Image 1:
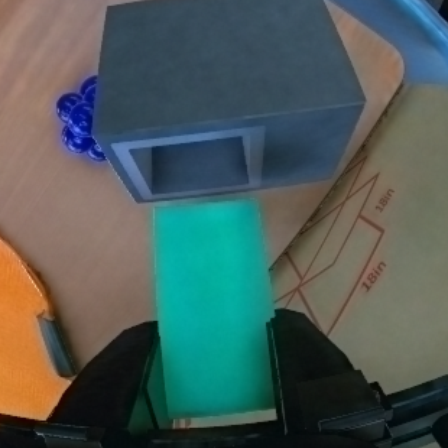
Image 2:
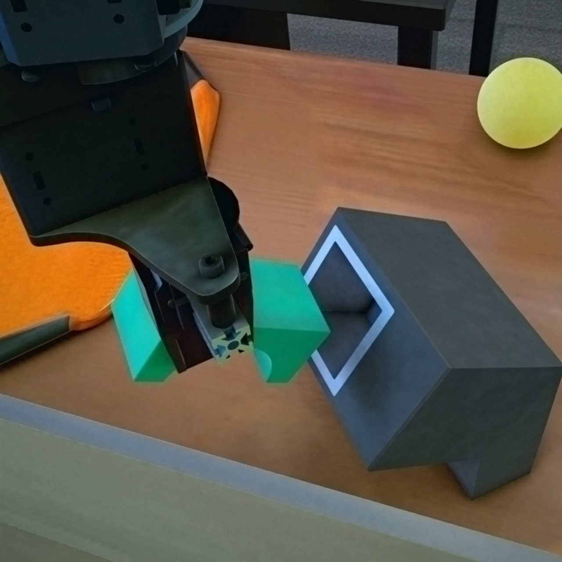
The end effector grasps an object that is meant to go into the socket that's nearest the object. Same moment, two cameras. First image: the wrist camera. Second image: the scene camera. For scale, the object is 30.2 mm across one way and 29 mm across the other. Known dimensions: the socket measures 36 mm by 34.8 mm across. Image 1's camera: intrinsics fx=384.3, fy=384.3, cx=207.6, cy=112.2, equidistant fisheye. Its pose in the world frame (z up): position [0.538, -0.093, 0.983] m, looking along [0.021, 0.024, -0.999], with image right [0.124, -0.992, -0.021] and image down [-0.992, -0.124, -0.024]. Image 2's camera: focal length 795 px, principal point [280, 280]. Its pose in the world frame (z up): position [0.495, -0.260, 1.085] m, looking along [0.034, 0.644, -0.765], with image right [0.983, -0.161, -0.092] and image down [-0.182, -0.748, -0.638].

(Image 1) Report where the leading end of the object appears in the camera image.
[205, 220]

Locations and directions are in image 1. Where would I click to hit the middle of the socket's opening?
[195, 168]

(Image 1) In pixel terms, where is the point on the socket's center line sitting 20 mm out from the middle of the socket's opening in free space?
[200, 226]

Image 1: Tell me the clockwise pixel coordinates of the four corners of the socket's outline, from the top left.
[127, 149], [250, 134], [249, 183], [152, 194]

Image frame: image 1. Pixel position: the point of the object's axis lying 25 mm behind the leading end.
[212, 295]

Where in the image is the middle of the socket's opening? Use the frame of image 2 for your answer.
[334, 309]

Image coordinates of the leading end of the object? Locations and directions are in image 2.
[293, 323]

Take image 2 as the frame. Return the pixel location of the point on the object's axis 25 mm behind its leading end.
[234, 319]

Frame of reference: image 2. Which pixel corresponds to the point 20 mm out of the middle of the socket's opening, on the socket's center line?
[289, 308]

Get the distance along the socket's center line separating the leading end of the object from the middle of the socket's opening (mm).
16.0 mm

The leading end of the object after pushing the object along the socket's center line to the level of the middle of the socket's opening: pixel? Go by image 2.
[328, 324]

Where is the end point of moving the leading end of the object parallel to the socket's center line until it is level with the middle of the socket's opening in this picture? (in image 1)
[201, 176]

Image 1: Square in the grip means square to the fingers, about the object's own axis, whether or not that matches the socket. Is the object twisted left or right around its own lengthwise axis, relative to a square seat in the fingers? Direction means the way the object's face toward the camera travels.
right

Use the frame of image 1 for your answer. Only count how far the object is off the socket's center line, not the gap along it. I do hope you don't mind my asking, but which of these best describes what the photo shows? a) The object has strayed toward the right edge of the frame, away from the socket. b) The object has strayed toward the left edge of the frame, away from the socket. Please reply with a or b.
a

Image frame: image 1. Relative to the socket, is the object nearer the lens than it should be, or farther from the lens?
Farther

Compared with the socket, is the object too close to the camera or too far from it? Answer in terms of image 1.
Too far

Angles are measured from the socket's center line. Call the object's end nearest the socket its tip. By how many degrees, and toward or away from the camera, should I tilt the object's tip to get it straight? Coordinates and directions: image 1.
3 degrees, toward the camera.

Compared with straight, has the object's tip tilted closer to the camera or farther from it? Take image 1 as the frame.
Farther from the camera.

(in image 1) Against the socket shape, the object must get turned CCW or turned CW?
CCW

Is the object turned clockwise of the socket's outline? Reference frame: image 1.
Yes.

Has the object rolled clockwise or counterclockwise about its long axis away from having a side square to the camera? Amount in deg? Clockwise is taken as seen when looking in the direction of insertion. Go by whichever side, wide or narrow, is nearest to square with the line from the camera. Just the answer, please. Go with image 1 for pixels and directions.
clockwise, 2°

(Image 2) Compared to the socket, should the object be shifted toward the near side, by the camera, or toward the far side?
Toward the near side, 3.1 mm.

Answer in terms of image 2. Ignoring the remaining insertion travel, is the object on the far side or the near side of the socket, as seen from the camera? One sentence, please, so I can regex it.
It is on the far side.

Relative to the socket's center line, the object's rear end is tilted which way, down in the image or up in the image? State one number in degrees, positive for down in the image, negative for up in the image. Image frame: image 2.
-2

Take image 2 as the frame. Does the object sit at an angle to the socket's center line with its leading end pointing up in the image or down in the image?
down
